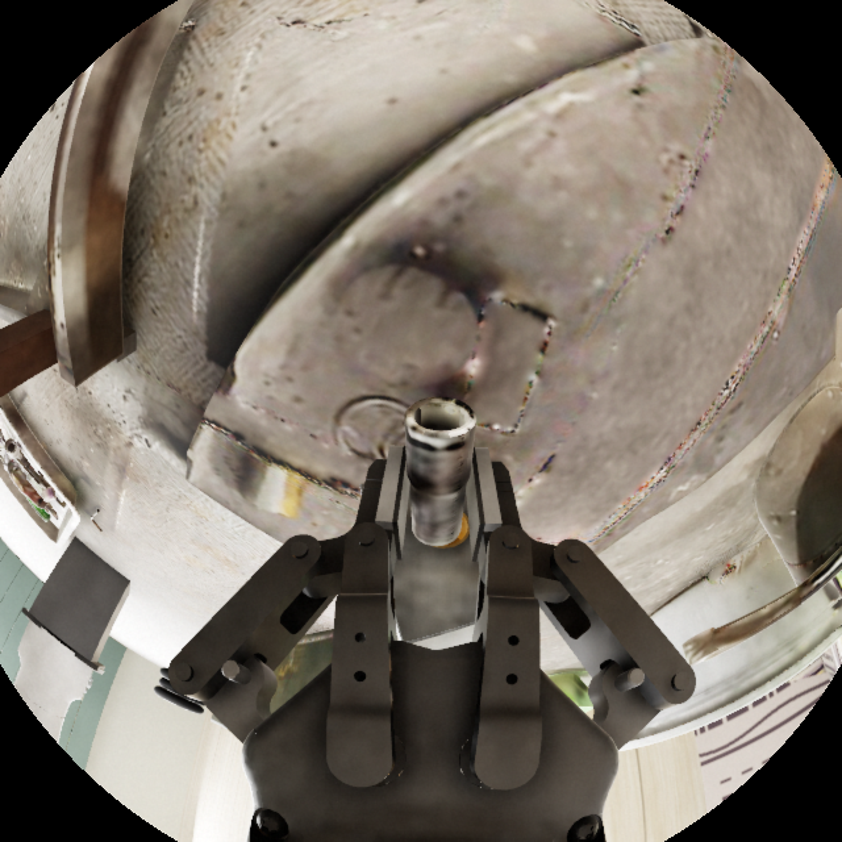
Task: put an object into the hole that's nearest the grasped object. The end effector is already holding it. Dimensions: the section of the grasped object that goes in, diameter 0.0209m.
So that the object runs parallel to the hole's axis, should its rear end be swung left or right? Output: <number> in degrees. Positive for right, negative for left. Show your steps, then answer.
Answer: Leading end at (436, 527)
50 mm back along its center line: (439, 434)
If it were straight, that would be at (438, 433)
The difference has a component of 1.6 px right
At about 3.02 px/mm, that's 1.6 / 3.02 = 0.5 mm
Its rear end leans asin(0.5 / 50) = 1° that way, so its leading end points left
Answer: -1

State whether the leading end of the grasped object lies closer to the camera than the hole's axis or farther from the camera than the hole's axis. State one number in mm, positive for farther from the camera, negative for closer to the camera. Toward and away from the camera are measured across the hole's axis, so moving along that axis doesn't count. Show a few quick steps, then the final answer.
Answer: Leading end at (436, 527), hole at (443, 525)
Gap along the axis ≈ 4.6 mm
Pushed straight in, it lands at (436, 534)
Its miss has a component of 8.7 px closer to the camera
Scale that way ≈ 1.74 px/mm
Offset = 8.7 / 1.74 = 5.0 mm
Answer: -5.0
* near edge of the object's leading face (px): (435, 547)
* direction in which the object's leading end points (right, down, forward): [0.01, 0.82, 0.57]
